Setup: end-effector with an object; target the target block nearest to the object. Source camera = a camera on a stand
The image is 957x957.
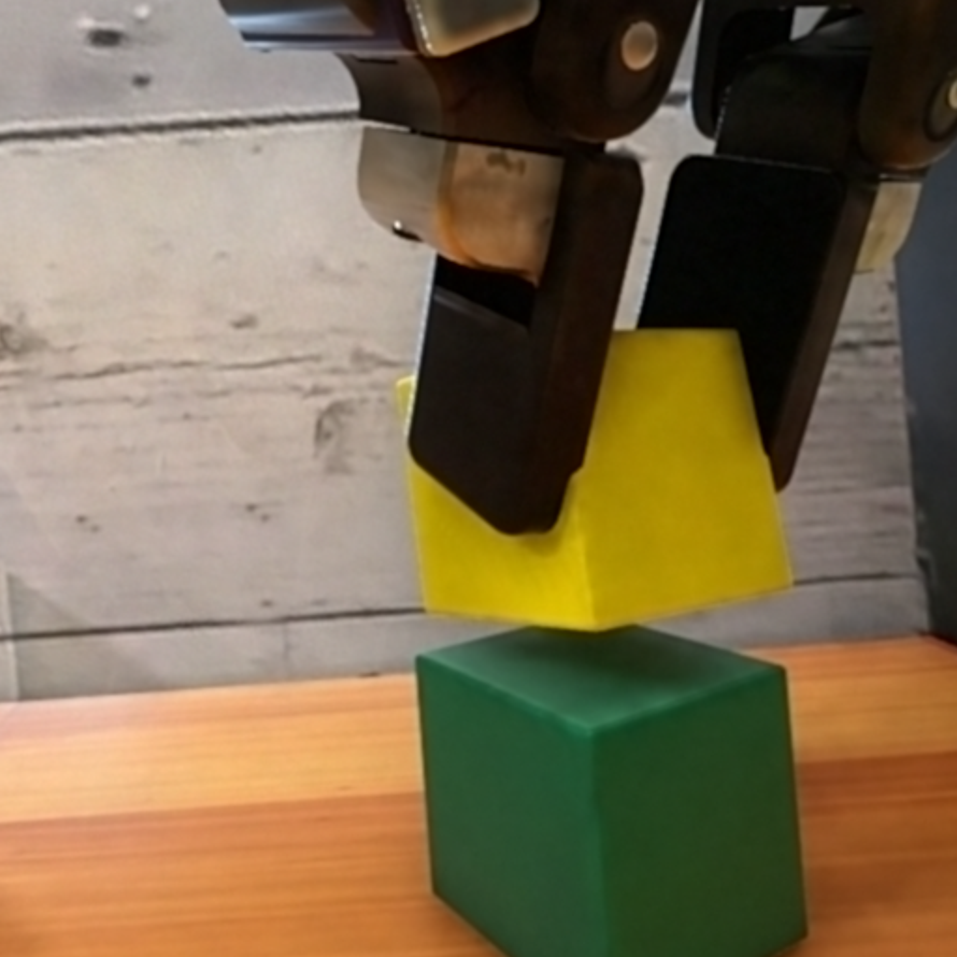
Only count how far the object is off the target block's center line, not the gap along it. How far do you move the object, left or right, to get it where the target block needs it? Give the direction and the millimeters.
1.6 mm left
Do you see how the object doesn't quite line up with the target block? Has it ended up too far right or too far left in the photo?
It's ended up too far right.
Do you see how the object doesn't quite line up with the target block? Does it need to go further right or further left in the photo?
It needs to go further left.
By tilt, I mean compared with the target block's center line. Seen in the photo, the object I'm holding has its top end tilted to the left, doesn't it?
Yes
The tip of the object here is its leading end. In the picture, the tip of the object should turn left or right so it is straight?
left
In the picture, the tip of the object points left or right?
right
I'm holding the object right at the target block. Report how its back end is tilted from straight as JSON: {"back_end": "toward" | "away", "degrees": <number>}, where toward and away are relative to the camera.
{"back_end": "away", "degrees": 8}
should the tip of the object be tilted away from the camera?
yes
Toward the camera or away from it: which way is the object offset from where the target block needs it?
Away
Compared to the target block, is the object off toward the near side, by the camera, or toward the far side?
Toward the far side, 1.2 mm.
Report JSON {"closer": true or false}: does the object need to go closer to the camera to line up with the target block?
{"closer": true}
